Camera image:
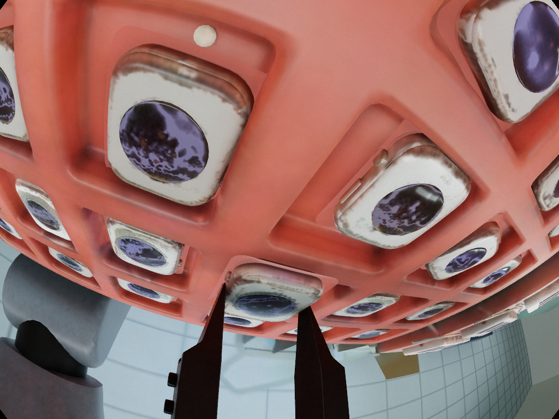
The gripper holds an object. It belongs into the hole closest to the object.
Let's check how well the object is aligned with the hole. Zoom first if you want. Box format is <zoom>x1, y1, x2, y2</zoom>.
<zoom>130, 109, 440, 419</zoom>
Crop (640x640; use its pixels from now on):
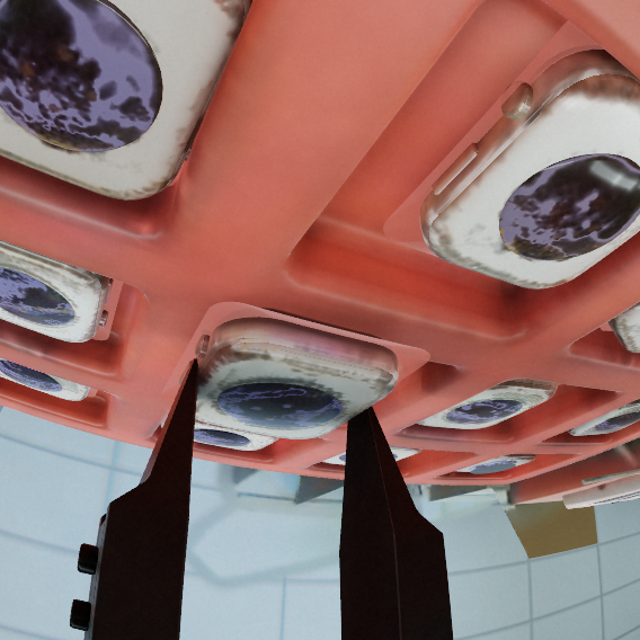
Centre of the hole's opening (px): (310, 389)
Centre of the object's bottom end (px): (282, 366)
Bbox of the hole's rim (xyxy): [178, 318, 471, 428]
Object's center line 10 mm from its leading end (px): (280, 408)
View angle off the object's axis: 64°
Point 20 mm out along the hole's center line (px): (307, 464)
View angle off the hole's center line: 70°
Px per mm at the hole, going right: 3.9
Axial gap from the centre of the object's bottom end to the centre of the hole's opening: 2.4 mm
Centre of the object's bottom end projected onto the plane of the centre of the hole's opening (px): (283, 356)
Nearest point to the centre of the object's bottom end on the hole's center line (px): (310, 398)
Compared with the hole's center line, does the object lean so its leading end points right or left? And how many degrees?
Left, 1°
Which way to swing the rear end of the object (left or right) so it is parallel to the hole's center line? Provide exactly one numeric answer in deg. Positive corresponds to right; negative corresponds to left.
-1
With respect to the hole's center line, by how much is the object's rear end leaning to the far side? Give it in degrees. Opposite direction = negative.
-4
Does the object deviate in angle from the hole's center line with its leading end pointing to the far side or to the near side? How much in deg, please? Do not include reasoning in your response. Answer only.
Far side, 4°
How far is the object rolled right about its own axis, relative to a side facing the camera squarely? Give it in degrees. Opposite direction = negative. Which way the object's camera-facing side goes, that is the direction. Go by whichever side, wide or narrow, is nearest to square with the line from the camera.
21
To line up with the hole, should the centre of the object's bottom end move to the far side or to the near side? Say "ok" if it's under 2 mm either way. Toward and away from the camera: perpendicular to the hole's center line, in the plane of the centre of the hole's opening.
Far side
